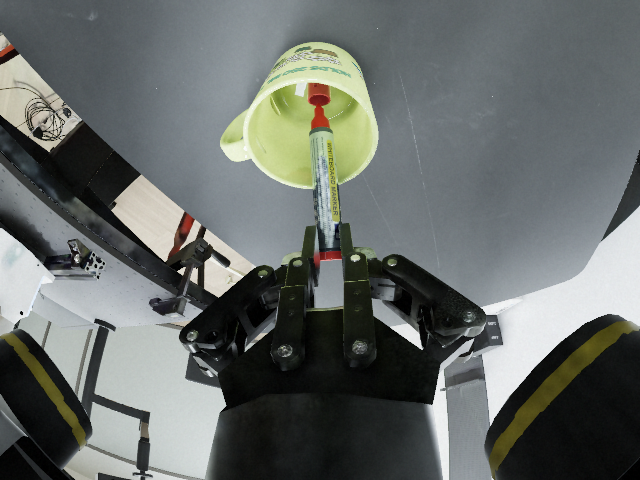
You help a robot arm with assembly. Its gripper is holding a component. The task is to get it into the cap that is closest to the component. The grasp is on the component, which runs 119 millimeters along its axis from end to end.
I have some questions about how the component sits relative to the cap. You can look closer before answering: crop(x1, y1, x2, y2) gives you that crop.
crop(280, 60, 380, 160)
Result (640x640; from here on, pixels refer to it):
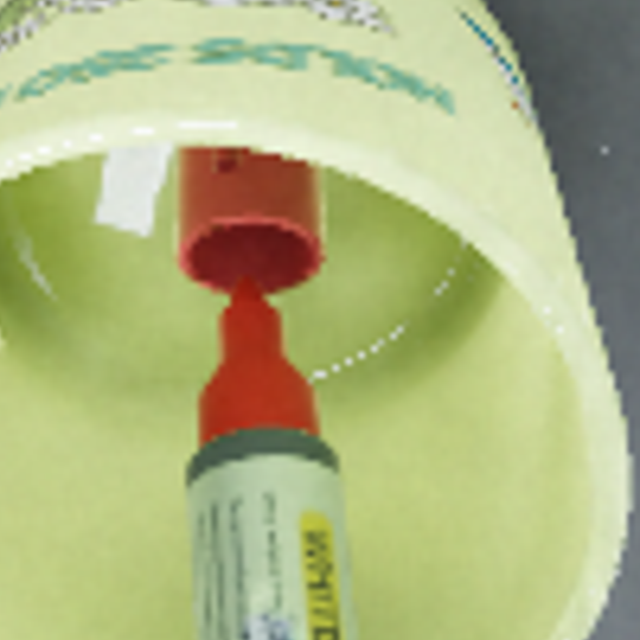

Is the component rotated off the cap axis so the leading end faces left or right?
left

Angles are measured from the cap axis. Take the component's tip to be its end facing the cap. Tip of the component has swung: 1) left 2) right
1

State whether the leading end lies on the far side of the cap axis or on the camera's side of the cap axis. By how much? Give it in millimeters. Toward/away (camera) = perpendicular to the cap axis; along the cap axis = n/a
far side, 1.5 mm
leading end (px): (245, 275)
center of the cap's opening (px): (250, 258)
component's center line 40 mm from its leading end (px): (271, 566)
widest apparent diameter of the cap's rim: 126 px
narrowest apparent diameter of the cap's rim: 68 px
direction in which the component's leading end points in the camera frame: [-0.07, -0.99, 0.10]
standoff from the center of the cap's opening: 1.6 mm
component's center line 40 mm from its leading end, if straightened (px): (251, 569)
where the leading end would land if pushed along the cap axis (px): (245, 265)
